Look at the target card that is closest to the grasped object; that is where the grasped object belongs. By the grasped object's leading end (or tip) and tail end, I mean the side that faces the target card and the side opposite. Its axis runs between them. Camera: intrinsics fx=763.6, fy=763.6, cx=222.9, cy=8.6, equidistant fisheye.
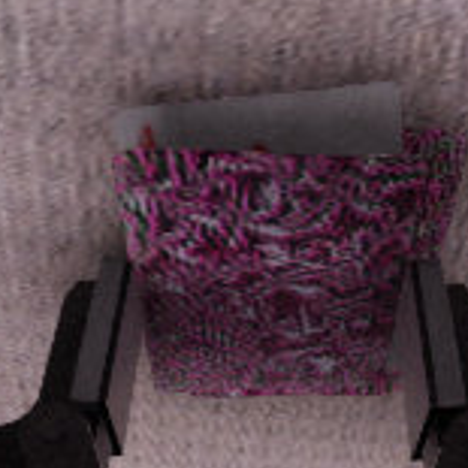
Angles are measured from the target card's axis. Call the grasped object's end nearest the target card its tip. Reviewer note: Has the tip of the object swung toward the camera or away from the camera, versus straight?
The tip has swung 10° toward the camera.
